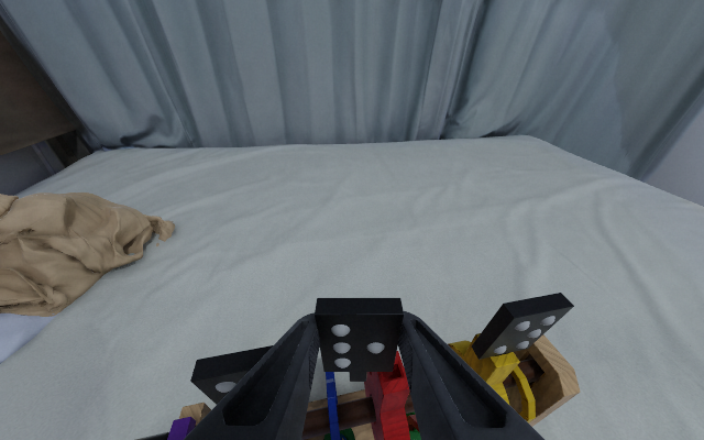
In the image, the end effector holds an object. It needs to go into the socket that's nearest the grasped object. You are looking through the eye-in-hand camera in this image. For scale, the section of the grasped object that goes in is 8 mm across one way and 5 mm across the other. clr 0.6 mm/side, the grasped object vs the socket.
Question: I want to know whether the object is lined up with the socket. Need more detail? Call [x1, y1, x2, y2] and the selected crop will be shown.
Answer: [280, 270, 450, 440]
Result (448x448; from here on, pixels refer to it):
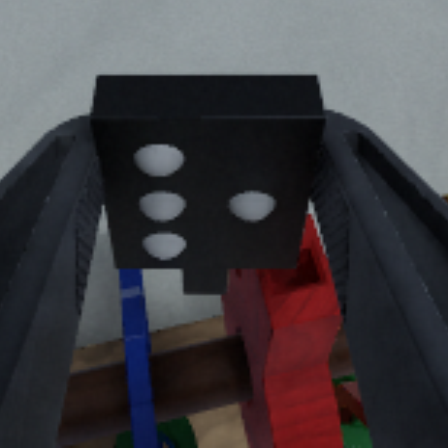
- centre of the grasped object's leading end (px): (204,285)
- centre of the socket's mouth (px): (293,266)
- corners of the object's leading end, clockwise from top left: (185,273), (223,273), (224,298), (185,298)
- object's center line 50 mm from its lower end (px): (207,126)
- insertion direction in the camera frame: [0.00, 0.82, 0.58]
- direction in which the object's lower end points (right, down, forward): [0.01, 0.82, 0.57]
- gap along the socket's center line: 3 mm
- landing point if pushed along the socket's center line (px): (204,293)
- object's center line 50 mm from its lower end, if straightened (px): (210,128)
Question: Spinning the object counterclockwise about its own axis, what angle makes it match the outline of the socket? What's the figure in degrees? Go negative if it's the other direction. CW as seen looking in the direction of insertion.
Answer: 11.3
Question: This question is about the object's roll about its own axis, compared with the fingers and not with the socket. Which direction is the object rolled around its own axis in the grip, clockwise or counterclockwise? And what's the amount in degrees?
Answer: counterclockwise, 0.3°
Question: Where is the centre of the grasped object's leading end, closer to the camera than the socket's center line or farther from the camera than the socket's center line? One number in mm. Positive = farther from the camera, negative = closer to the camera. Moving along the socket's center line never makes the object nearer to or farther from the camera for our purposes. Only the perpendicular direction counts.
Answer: -8
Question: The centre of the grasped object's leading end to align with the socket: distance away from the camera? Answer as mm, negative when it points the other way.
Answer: 8
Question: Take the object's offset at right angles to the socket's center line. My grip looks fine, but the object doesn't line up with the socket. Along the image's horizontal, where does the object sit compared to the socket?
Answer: To the left of it.
